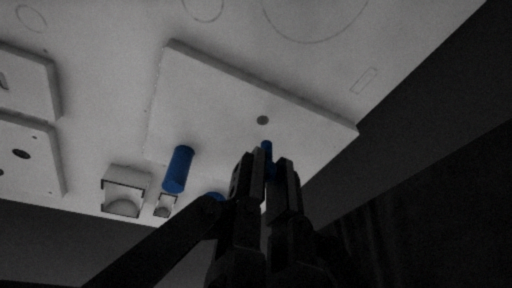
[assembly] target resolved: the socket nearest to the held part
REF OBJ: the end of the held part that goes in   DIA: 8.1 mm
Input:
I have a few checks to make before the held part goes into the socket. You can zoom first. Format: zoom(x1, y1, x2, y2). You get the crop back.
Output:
zoom(220, 90, 320, 190)
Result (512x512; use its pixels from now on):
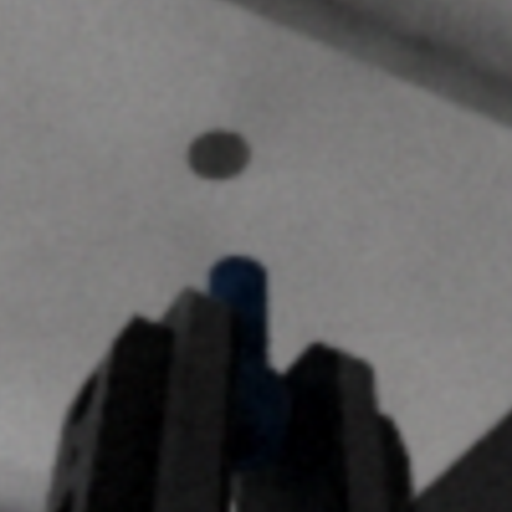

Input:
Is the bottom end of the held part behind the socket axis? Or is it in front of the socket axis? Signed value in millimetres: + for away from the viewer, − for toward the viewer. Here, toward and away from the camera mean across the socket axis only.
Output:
6

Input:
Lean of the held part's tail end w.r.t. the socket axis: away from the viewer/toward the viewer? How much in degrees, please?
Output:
Hard to tell from this view: somewhere between 11° toward and 24° away. A closer look or another angle would help.

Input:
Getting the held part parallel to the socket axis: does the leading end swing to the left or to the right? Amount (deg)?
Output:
Unclear from this view: probably between 20° left and 10° right. A closer look or another angle would help.

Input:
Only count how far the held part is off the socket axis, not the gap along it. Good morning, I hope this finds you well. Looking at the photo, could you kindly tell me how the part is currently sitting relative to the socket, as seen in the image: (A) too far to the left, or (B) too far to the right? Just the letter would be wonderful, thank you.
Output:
B

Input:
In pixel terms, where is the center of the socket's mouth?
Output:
(218, 156)

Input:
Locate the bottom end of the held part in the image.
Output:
(237, 275)

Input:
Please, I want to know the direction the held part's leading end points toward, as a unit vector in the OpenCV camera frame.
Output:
[0.04, -0.70, 0.71]

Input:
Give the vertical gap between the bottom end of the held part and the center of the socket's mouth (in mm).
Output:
18
